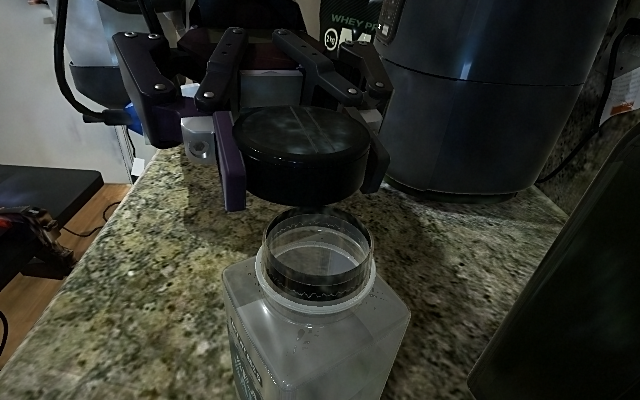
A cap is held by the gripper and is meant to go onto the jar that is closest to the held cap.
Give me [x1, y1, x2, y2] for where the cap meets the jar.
[110, 30, 400, 320]
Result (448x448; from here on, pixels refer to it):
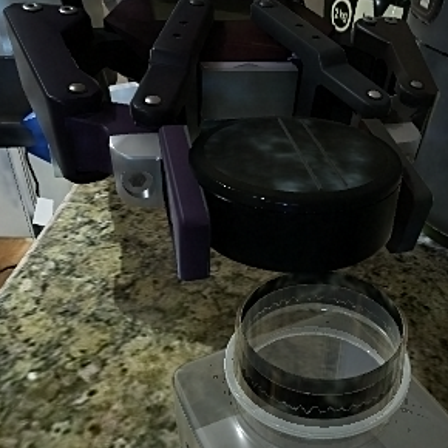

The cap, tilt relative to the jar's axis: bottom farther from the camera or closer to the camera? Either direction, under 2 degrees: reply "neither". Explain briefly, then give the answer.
If it were straight, the cap would be seen about 60° from end-on
It's seen about 60° from end-on
Its upper end leans 60 - 60 = 0°
So: neither

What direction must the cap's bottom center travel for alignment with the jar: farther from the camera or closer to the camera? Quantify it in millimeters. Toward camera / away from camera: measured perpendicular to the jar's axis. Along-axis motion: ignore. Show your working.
Bottom at (293, 216), jar at (322, 318)
Gap along the axis ≈ 24.5 mm
Pushed straight on, it lands at (290, 286)
Its miss has a component of 29.1 px farther from the camera
Scale that way ≈ 2.16 px/mm
Offset = 29.1 / 2.16 = 13.5 mm
So: closer, 13.5 mm

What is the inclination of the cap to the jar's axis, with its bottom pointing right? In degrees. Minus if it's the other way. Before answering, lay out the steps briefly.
Bottom at (293, 216)
10 mm back along its center line: (295, 183)
If it were straight, that would be at (295, 183)
The difference has a component of 0.1 px right
At about 3.76 px/mm, that's 0.1 / 3.76 = 0.0 mm
Its upper end leans asin(0.0 / 10) = 0° that way
So: 0

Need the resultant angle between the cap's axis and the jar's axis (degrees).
0 degrees
